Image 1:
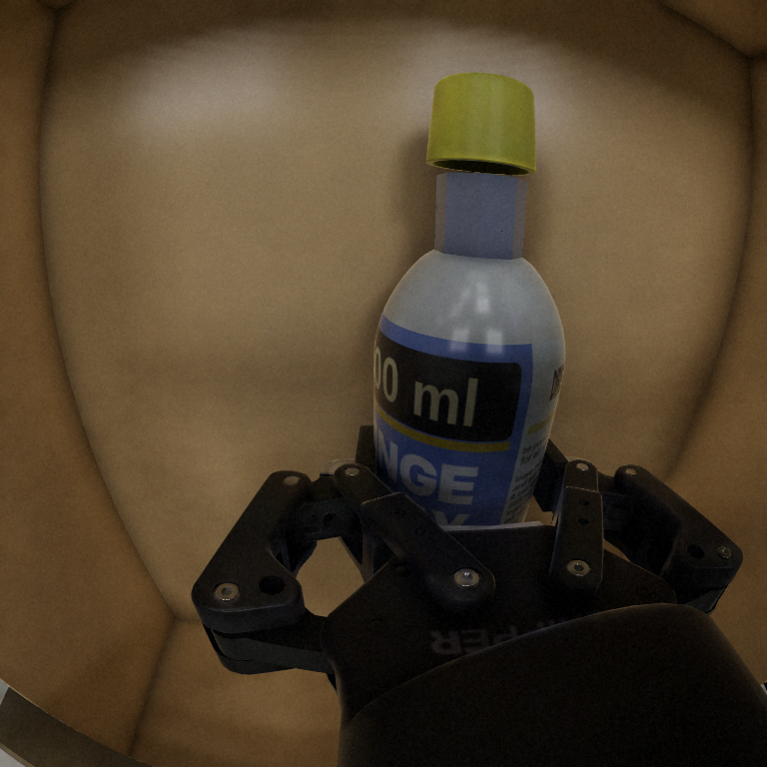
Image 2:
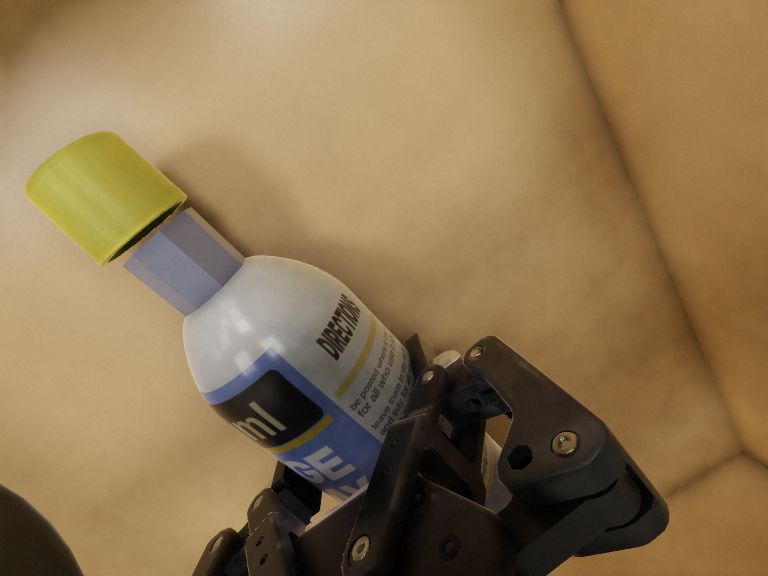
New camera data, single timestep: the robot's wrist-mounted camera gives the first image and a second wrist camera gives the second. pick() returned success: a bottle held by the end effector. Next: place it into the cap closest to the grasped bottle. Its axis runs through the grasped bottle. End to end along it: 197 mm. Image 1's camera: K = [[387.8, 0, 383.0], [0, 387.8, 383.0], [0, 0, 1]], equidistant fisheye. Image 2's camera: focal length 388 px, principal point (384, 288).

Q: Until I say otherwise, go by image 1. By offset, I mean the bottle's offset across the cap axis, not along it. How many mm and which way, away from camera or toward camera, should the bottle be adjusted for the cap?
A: 1.6 mm toward the camera.
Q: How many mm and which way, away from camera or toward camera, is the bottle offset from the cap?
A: 1.6 mm away from the camera.
